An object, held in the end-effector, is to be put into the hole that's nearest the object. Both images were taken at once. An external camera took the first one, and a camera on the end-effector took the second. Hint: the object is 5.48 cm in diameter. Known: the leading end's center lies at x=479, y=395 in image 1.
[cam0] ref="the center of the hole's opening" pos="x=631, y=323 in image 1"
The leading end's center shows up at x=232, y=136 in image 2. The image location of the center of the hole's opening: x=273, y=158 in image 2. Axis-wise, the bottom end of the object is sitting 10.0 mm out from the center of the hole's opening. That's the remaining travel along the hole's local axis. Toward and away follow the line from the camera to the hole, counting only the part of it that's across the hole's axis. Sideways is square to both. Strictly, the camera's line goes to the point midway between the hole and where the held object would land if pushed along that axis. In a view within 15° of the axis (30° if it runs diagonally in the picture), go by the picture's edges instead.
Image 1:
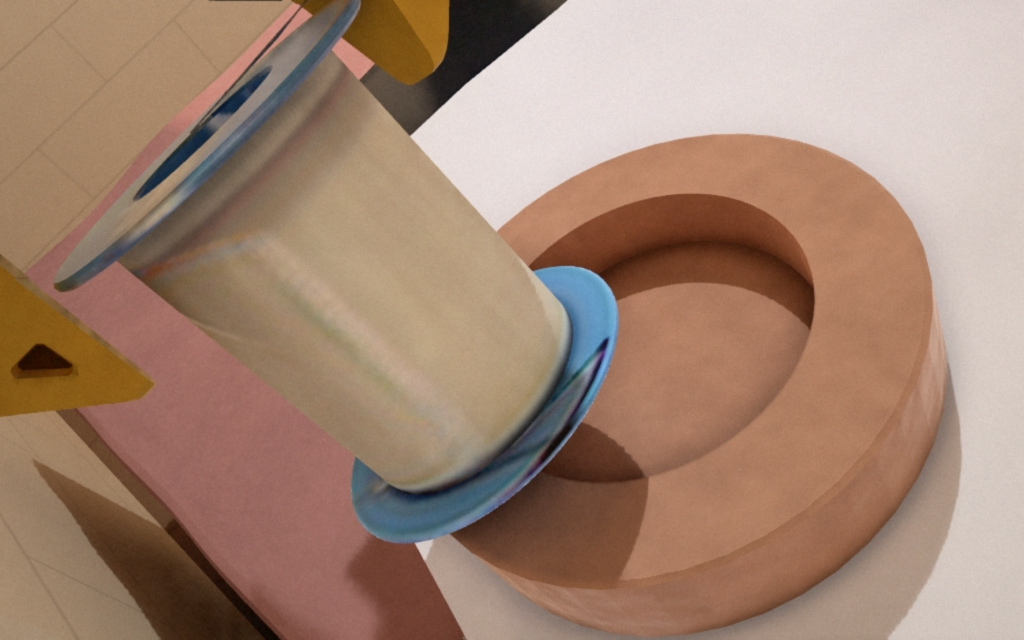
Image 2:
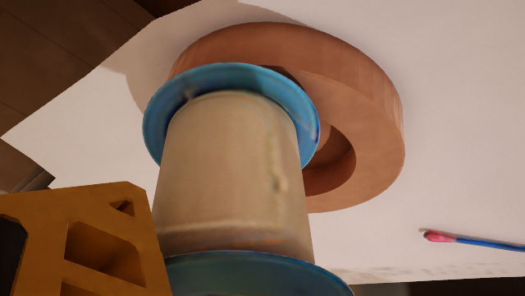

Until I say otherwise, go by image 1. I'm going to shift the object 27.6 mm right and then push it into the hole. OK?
Not yet. Swing the object's rear end 6 degrees right and 14 degrees closer to the camera, pivoting on its leading end. Then make that move, and slide it straight in.
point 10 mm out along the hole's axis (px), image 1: x=609, y=287
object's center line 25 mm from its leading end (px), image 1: x=373, y=294
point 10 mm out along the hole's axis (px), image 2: x=269, y=181
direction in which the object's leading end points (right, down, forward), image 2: [-0.04, -0.70, 0.71]
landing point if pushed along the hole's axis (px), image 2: x=238, y=112
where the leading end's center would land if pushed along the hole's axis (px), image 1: x=507, y=426

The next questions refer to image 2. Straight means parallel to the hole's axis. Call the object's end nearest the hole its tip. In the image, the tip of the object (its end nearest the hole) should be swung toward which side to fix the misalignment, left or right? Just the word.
right

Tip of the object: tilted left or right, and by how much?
Left by 10°

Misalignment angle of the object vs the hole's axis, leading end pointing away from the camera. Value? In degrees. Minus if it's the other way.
12

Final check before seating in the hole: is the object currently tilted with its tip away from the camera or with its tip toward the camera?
It is tilted with its tip 12° away from the camera.
